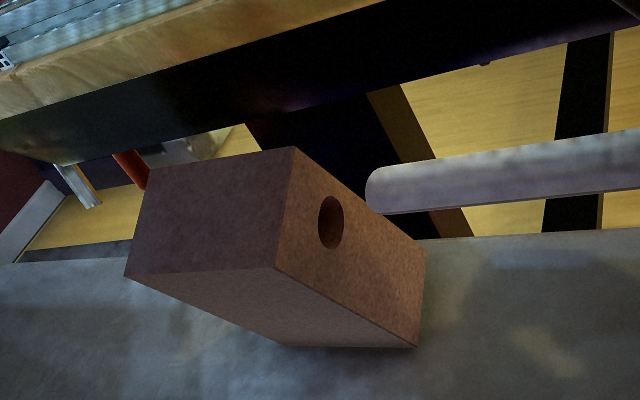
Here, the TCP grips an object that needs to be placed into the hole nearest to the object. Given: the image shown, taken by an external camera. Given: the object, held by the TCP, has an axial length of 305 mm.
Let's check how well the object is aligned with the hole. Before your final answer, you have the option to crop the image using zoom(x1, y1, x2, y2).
zoom(310, 20, 590, 300)
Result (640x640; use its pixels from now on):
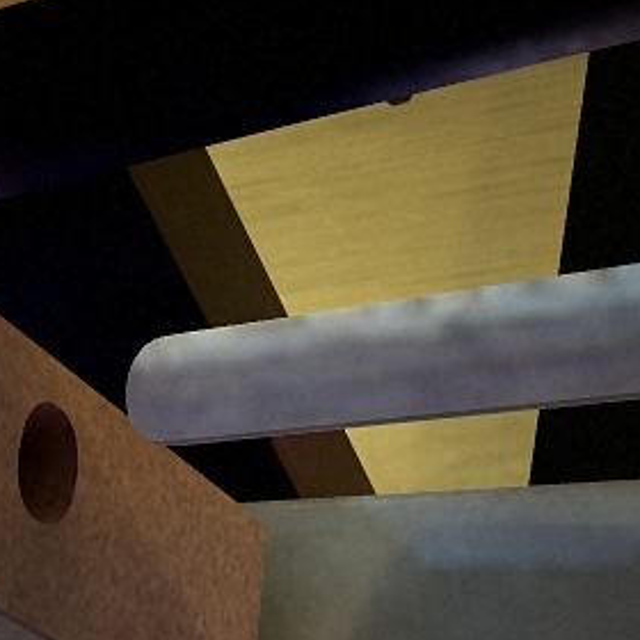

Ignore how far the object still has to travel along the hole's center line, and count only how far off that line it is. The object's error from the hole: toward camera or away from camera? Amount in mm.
Away from camera, 1 mm.

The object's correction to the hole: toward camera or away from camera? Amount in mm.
Toward camera, 1 mm.

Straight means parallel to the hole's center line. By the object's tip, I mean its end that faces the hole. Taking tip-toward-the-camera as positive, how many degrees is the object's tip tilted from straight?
-6 degrees

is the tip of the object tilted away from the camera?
yes

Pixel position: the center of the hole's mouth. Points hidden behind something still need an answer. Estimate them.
(48, 463)

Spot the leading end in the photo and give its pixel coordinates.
(138, 394)

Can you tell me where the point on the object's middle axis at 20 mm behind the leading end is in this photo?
(311, 372)

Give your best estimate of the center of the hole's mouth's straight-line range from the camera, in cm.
17.9 cm

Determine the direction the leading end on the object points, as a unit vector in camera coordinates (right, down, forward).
[-0.77, 0.10, 0.63]

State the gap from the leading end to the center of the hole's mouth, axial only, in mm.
11

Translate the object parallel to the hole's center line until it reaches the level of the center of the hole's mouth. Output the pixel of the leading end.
(46, 405)

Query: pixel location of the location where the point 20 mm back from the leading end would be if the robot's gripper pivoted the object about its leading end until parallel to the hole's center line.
(321, 373)
